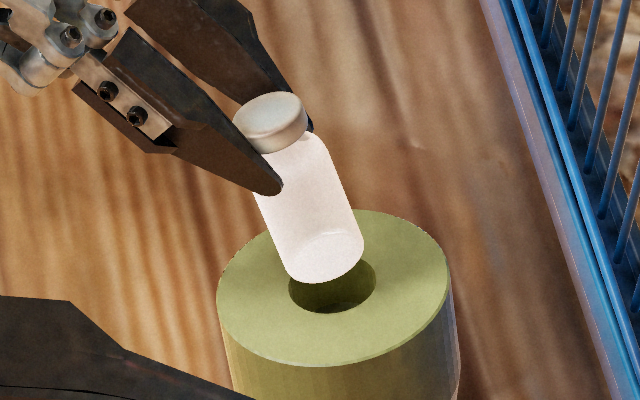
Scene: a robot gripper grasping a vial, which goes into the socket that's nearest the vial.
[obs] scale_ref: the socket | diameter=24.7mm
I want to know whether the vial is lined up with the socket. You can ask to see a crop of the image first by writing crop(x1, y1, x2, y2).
crop(160, 30, 480, 350)
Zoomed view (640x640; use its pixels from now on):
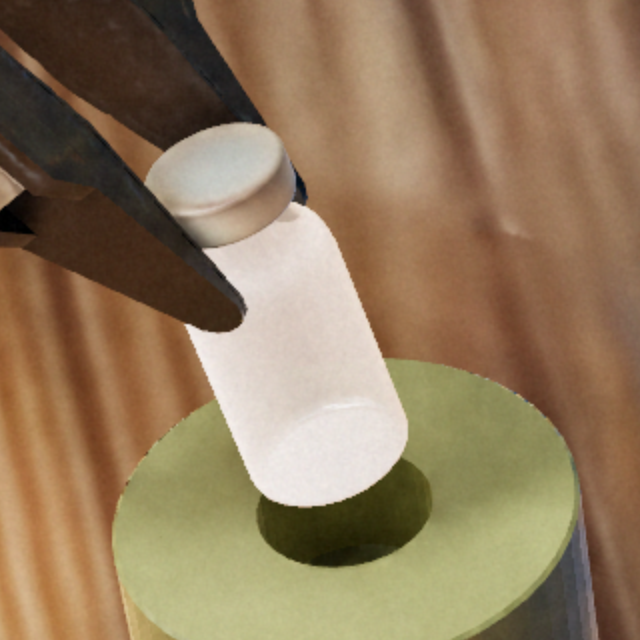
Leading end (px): (332, 456)
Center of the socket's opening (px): (344, 506)
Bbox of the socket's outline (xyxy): [256, 448, 432, 567]
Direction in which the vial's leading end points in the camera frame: [0.31, 0.76, 0.57]
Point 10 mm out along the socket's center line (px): (335, 452)
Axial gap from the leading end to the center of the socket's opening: 5.6 mm
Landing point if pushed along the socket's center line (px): (337, 486)
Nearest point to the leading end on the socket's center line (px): (339, 476)

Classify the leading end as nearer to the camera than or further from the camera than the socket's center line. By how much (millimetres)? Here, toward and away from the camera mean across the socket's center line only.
Further, 4.5 mm

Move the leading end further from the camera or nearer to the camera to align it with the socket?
Nearer

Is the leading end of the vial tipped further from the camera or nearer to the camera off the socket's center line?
Nearer

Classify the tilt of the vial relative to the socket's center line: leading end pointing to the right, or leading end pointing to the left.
Right
